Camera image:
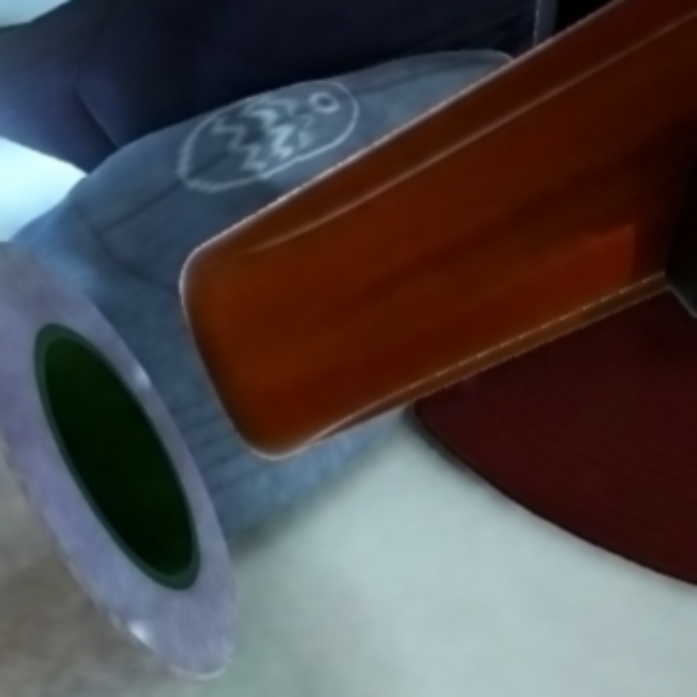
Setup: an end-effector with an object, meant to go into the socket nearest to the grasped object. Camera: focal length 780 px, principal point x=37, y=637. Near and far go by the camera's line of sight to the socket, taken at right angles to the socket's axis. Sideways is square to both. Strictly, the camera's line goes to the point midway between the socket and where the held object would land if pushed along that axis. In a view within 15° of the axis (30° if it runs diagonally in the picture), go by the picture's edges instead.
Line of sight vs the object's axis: 83.9°
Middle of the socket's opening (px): x=125, y=456
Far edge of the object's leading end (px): x=224, y=365
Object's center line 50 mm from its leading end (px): x=648, y=148
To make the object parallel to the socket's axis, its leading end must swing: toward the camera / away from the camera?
Away
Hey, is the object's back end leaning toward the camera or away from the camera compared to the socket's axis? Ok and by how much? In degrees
Away, 4.3°
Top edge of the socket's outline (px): x=59, y=337
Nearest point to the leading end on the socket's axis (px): x=215, y=403
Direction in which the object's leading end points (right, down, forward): [-0.84, 0.34, 0.42]
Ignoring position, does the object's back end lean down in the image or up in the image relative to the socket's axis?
Down
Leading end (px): x=215, y=369
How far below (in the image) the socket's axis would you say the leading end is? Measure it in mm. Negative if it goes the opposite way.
-3.8
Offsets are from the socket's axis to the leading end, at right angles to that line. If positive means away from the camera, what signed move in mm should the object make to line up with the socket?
-10.3 mm
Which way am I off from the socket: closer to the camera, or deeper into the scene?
Deeper into the scene.
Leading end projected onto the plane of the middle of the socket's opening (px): x=131, y=420
